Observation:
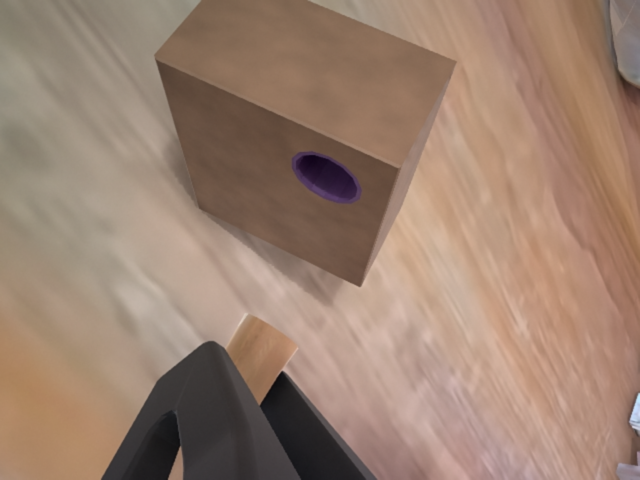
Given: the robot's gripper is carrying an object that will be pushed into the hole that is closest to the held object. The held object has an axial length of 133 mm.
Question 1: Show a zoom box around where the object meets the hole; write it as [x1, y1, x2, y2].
[150, 110, 450, 410]
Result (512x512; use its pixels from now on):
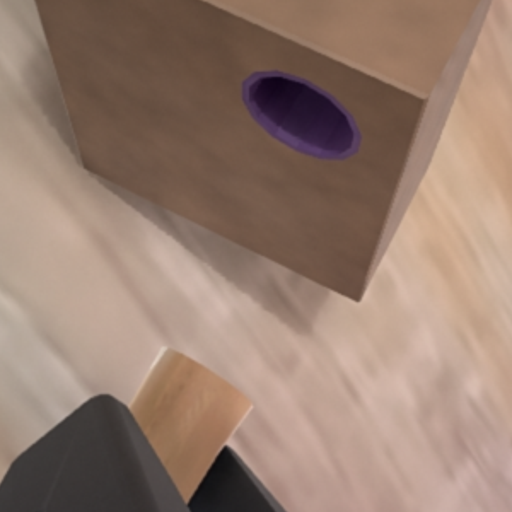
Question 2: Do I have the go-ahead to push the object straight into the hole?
No. Swing the object's tail end 3.4° to the right and 7.0° nearer to the camera, pivoting on its leading end. Move the object 6 mm to the left. Then guide it straight in.
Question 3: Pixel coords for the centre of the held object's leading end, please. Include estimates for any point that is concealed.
(207, 376)
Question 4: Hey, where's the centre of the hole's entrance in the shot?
(300, 117)
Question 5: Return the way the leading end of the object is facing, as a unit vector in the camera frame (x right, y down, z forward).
[0.53, -0.80, 0.29]
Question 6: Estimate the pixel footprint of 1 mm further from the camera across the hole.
4.0
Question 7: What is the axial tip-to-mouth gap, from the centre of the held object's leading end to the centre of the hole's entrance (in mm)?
34
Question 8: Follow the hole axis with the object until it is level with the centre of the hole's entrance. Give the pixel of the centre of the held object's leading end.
(341, 140)
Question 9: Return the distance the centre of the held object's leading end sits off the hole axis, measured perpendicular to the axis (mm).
6
